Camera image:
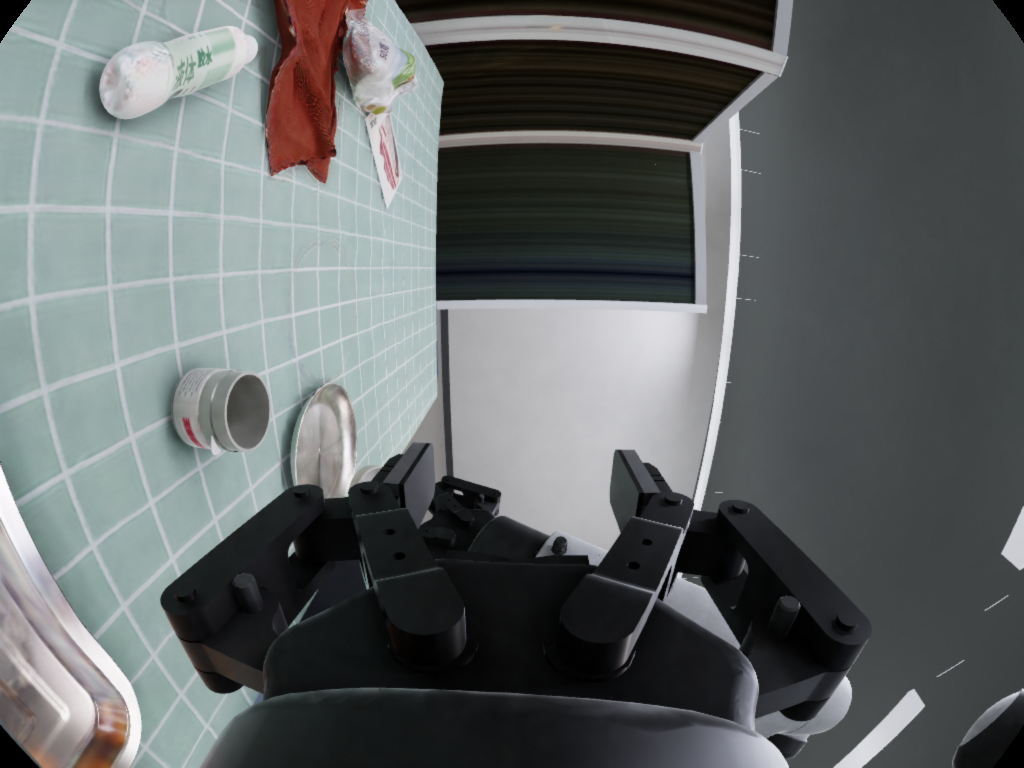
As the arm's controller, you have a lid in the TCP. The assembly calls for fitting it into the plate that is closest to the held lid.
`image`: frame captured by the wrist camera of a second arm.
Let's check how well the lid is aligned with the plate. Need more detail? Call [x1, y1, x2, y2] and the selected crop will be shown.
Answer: [190, 280, 560, 650]
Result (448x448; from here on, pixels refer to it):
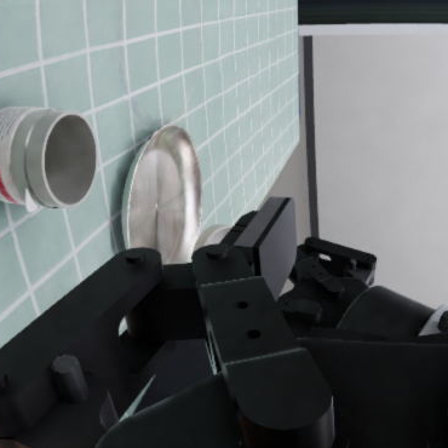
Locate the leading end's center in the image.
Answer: [217, 256]
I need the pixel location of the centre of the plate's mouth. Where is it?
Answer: [169, 210]
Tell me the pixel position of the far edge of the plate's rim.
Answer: [201, 216]
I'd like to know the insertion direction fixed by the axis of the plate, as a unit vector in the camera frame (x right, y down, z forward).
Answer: [-1.00, -0.03, 0.04]
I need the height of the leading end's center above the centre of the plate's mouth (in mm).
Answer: 43.0 mm
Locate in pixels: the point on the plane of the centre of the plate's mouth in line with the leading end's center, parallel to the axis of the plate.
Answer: [169, 251]
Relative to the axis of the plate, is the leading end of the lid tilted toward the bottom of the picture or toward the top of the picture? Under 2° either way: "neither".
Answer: up
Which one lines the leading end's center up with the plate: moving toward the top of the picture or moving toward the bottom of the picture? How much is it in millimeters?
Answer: up, 32.7 mm
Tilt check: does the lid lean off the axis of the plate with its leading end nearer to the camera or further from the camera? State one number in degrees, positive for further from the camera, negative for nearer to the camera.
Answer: +27.9
